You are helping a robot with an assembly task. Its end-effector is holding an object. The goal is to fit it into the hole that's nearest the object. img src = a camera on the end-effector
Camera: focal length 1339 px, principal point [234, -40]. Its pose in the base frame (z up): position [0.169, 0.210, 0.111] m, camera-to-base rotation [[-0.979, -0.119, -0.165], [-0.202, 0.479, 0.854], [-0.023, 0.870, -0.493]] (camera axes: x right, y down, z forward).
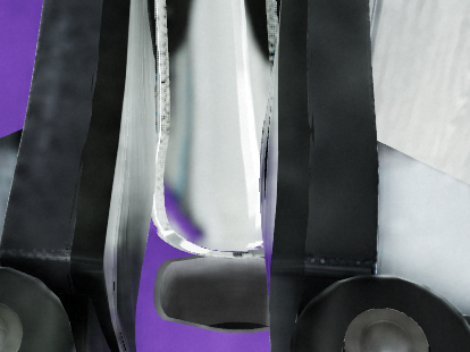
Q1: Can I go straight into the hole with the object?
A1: Yes. It's lined up and straight, so slide it straight in.

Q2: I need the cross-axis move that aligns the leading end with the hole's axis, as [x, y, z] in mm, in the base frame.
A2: [0.1, 0.0, -0.1]

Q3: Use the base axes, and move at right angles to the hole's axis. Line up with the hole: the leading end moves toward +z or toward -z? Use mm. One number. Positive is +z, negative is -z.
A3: -0.1

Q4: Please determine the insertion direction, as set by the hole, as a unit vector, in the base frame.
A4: [-0.23, 0.97, 0.00]
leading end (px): [230, 231]
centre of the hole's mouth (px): [235, 291]
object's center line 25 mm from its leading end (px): [226, 155]
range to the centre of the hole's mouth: 20.2 cm
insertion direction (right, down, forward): [0.03, 0.49, 0.87]
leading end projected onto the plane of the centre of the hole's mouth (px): [236, 292]
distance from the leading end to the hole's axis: 0.1 mm
